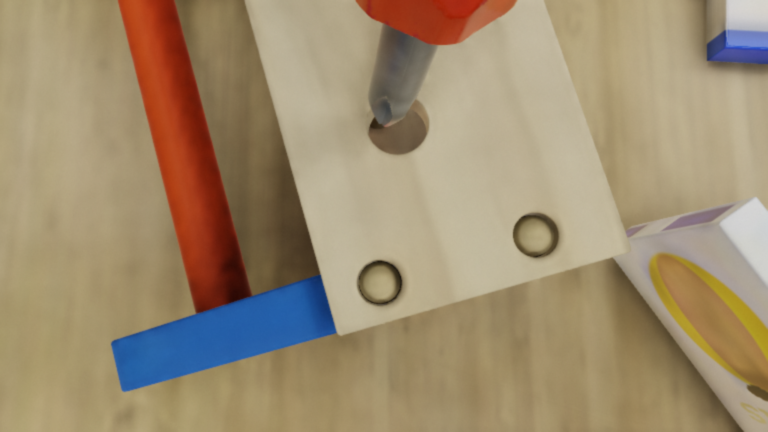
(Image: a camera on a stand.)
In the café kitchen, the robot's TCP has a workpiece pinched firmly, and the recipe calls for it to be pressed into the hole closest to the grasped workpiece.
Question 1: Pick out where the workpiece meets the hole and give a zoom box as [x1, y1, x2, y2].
[310, 30, 470, 190]
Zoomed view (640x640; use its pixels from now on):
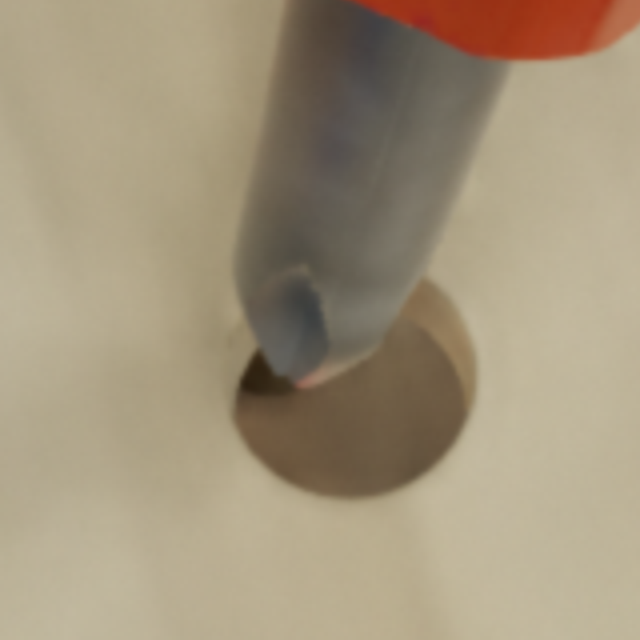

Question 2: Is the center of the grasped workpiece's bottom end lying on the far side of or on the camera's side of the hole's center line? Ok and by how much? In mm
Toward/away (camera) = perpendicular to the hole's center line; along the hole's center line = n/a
1 mm to the far side

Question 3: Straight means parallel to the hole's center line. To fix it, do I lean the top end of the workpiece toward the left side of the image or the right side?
Left side

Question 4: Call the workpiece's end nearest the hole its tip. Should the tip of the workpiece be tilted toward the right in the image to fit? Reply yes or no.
yes

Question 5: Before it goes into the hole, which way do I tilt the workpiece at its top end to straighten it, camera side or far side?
Camera side

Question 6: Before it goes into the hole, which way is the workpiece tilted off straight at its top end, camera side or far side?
Far side
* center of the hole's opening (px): [350, 374]
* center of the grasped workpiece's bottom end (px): [301, 354]
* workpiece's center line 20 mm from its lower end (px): [351, 191]
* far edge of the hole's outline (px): [344, 253]
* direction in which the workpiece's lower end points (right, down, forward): [-0.12, 0.23, 0.97]
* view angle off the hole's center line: 16°
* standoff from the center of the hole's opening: 2 mm
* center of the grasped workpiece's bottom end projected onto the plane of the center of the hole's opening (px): [302, 367]
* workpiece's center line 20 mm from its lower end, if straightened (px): [292, 234]
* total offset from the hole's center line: 3 mm
